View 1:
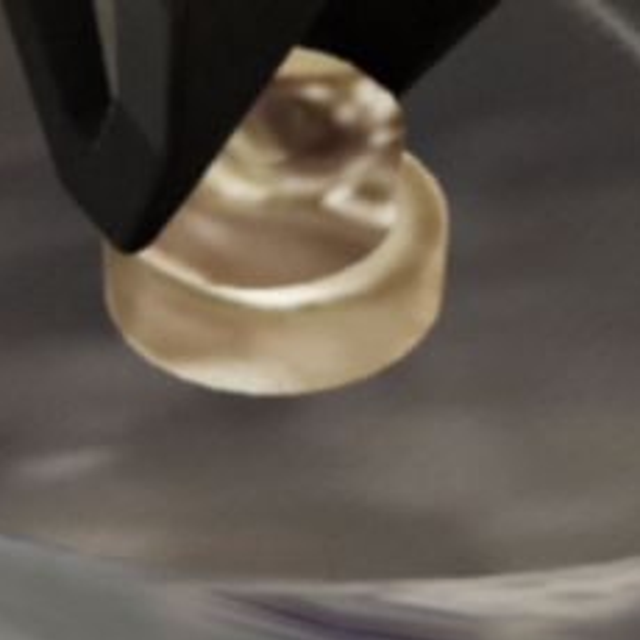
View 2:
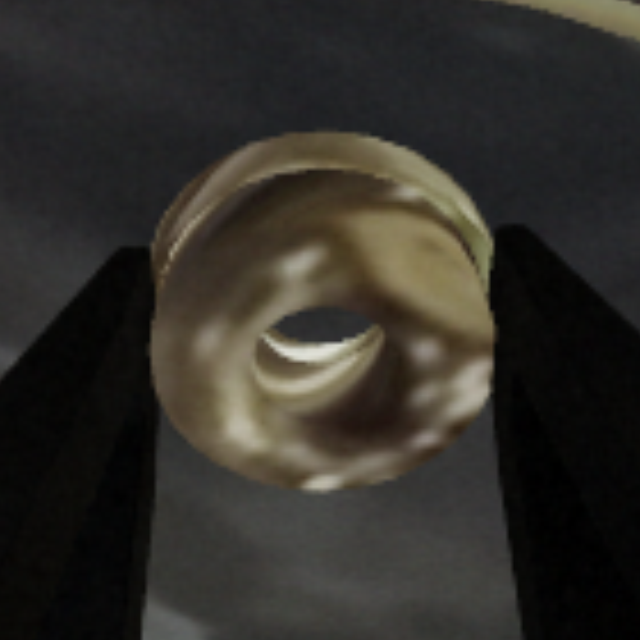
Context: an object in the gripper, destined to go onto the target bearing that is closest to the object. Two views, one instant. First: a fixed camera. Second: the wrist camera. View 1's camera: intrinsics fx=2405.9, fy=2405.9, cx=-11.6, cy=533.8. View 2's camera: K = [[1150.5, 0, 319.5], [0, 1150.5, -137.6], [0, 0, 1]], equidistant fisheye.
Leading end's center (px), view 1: [253, 198]
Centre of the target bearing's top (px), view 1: [273, 215]
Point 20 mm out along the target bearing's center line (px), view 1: [274, 70]
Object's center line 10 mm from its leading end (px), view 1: [254, 127]
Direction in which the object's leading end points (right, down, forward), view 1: [0.06, 0.71, 0.70]
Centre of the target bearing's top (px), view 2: [323, 336]
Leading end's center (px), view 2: [321, 310]
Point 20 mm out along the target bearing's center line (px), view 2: [326, 453]
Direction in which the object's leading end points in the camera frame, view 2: [-0.02, -0.19, 0.98]
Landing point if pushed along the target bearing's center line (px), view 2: [321, 308]
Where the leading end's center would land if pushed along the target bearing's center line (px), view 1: [253, 201]
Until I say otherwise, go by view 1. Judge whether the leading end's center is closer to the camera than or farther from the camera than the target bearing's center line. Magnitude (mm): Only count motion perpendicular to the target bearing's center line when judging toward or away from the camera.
Farther, 3 mm
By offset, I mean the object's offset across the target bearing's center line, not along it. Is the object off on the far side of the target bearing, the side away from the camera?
Yes
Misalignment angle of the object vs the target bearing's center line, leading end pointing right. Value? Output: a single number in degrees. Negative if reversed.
-0.8
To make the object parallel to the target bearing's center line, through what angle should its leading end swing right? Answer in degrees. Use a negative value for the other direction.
+0.8
